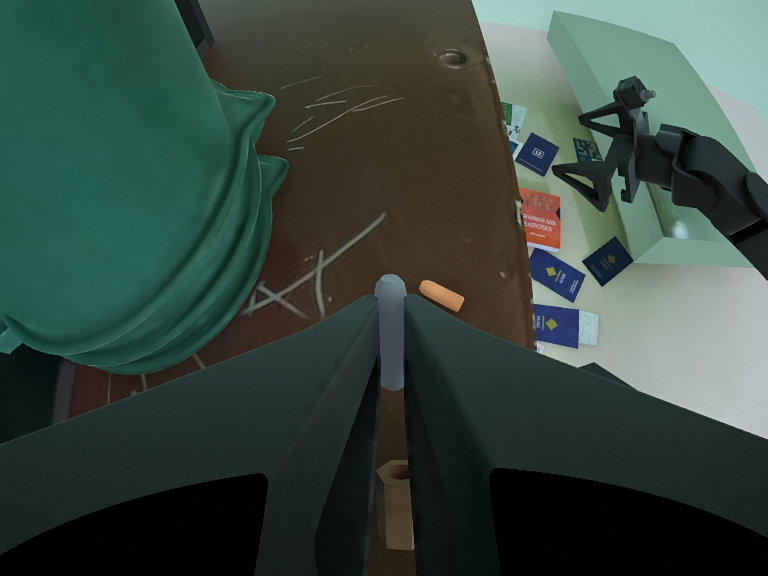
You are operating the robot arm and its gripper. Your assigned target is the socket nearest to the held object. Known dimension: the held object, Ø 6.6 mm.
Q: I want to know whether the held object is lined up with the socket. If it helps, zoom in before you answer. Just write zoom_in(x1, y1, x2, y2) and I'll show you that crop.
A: zoom_in(220, 220, 530, 530)
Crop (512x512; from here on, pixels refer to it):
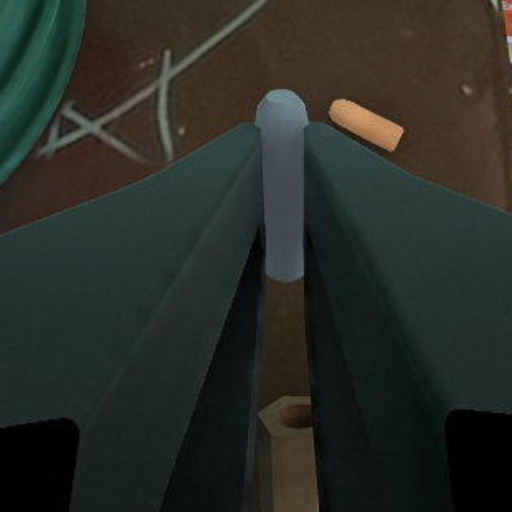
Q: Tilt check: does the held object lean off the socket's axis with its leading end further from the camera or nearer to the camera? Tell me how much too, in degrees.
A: 23° further
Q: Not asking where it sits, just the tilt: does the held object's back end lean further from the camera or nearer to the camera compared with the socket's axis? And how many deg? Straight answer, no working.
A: 23° nearer
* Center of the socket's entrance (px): (299, 416)
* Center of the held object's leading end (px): (285, 268)
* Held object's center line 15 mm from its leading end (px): (283, 184)
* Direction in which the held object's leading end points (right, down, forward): [0.04, 0.88, 0.47]
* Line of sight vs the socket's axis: 56°
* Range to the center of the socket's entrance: 10.1 cm
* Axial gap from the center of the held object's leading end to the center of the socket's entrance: 26 mm
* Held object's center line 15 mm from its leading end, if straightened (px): (283, 167)
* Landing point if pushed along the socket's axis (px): (289, 417)
